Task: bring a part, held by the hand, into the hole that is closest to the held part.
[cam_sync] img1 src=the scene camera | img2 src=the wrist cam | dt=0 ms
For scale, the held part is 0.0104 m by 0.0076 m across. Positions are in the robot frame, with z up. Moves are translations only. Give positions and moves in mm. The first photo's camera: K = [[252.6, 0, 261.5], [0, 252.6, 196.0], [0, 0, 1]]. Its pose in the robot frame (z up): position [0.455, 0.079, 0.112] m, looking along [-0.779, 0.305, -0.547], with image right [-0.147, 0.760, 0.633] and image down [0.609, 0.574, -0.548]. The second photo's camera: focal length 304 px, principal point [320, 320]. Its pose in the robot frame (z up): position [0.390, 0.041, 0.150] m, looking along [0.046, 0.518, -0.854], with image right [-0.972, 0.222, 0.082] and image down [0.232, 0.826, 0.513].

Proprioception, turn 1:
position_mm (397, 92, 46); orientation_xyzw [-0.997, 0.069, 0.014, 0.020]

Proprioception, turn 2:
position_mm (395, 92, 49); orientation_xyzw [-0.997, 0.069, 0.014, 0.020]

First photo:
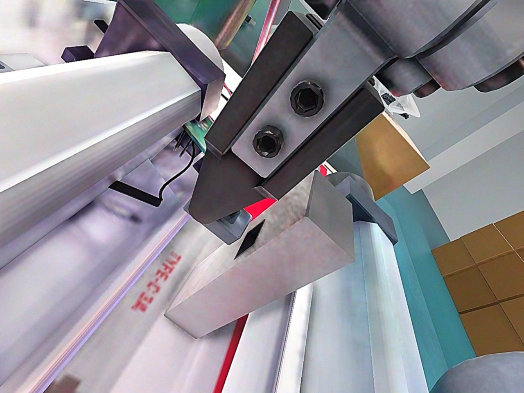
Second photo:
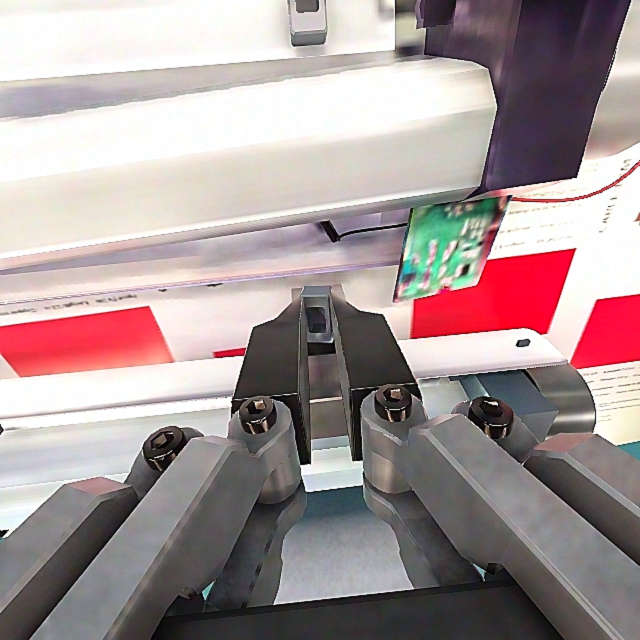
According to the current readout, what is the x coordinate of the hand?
395 mm
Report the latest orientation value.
[-0.997, 0.069, 0.014, 0.020]
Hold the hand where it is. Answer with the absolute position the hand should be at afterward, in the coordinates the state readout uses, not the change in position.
(395, 92, 49)
